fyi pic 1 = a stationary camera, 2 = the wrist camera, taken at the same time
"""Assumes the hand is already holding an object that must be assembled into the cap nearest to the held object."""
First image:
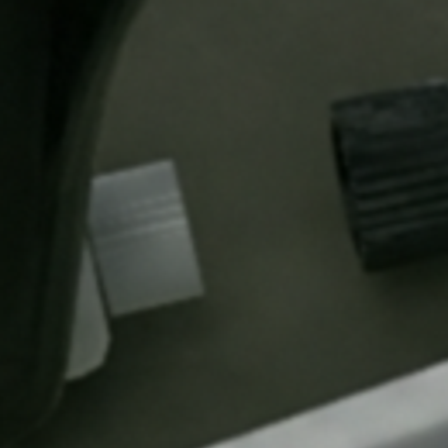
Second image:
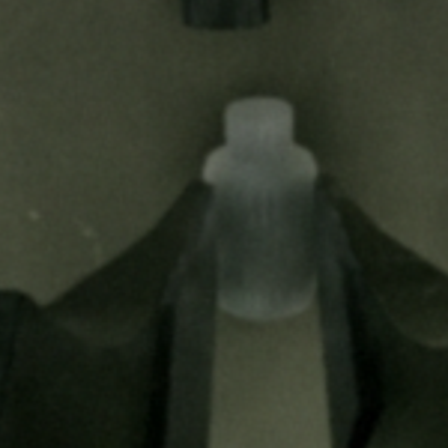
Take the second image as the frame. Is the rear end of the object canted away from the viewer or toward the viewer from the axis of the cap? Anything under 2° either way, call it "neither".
Away
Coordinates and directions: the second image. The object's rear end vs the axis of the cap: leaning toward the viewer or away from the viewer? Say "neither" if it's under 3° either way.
Away
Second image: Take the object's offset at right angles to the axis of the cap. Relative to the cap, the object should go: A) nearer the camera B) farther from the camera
B
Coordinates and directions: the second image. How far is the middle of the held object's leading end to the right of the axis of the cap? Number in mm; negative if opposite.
5.1
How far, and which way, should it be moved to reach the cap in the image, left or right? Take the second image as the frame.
5.1 mm left
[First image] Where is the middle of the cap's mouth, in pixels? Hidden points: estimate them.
[346, 188]
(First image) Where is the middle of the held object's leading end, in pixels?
[187, 226]
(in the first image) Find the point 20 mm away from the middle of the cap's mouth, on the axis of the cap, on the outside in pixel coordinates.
[122, 234]
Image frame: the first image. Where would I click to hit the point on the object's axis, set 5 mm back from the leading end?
[131, 240]
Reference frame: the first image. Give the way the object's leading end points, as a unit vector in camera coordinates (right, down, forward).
[0.97, -0.24, -0.02]
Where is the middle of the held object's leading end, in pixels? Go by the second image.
[258, 109]
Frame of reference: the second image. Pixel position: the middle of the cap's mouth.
[226, 22]
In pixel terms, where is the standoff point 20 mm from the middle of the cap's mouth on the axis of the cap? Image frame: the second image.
[231, 127]
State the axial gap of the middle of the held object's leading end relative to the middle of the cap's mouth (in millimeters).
14.8
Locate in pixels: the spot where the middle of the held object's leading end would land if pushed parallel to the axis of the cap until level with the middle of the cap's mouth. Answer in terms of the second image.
[255, 27]
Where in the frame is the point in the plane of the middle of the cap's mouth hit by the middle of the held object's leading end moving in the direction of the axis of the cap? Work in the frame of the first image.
[354, 192]
